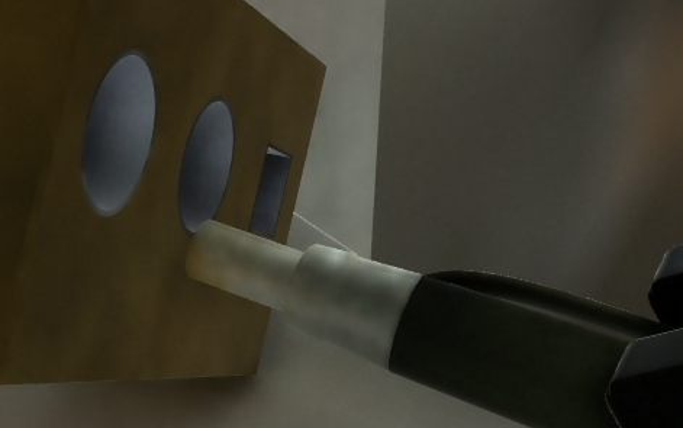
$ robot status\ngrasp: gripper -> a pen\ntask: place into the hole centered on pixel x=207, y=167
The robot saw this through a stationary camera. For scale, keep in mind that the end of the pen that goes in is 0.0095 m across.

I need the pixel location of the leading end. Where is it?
(197, 247)
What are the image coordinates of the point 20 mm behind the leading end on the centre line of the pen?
(384, 315)
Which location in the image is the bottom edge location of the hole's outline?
(193, 232)
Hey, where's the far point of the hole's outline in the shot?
(228, 173)
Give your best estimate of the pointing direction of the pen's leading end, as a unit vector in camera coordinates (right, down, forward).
[-0.89, -0.32, 0.32]
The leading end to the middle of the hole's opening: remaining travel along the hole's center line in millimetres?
2.3 mm
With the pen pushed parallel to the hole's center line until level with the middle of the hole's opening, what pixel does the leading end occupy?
(176, 242)
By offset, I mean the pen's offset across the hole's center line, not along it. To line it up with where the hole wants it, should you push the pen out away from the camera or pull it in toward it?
Push out
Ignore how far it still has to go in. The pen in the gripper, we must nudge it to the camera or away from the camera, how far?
Away from the camera, 4.0 mm.
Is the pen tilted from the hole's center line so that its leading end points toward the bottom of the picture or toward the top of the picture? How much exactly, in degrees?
up, 7 degrees
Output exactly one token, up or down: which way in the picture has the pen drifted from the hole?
down
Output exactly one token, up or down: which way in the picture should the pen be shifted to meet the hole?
up
